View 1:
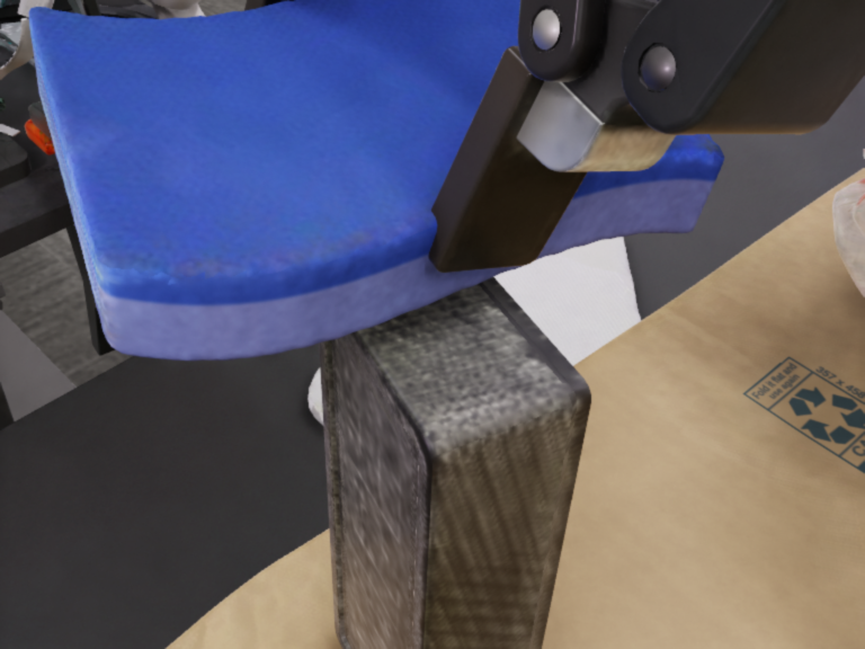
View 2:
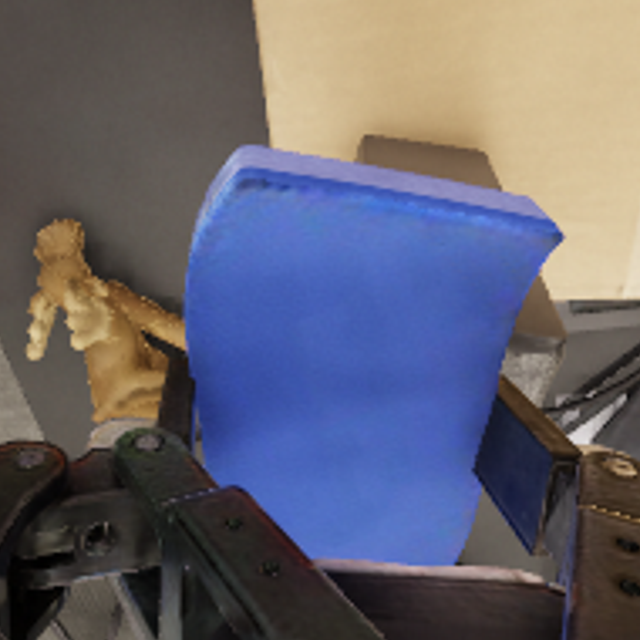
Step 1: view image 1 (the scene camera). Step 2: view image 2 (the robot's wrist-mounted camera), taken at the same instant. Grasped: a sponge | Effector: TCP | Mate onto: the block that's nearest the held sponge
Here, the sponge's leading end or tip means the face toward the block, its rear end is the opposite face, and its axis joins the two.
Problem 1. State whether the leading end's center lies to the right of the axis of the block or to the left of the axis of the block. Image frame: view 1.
Left
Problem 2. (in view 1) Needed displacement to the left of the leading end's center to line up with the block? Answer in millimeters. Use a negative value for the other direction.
-13.4
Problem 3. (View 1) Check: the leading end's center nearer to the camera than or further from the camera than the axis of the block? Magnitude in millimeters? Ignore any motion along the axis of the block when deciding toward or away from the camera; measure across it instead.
28.3 mm further
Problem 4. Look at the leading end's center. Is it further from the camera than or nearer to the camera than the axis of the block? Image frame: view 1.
Further
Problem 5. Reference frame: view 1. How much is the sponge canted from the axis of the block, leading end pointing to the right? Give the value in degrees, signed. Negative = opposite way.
-8
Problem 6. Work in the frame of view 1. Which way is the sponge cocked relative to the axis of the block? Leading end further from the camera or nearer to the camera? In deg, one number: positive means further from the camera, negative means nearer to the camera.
+5
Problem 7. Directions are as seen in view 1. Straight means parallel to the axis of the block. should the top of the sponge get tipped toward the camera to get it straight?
no
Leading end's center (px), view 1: (376, 176)
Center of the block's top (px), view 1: (445, 324)
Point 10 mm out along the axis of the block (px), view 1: (448, 280)
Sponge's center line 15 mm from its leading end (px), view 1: (387, 110)
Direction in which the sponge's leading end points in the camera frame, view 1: [-0.17, 0.68, 0.71]
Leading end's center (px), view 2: (330, 378)
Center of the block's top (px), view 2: (452, 373)
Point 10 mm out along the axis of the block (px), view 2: (457, 399)
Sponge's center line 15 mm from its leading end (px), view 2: (339, 417)
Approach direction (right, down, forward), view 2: [0.18, -0.51, 0.84]
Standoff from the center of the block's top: 11.9 mm
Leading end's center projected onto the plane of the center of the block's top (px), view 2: (331, 348)
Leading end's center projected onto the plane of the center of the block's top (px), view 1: (376, 227)
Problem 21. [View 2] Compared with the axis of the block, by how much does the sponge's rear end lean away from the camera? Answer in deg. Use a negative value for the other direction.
-2
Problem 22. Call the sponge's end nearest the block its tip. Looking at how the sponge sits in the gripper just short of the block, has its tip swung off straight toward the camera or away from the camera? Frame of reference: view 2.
Its tip has swung 2° away from the camera.
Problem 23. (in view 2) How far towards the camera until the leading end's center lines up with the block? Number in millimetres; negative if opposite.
-9.9
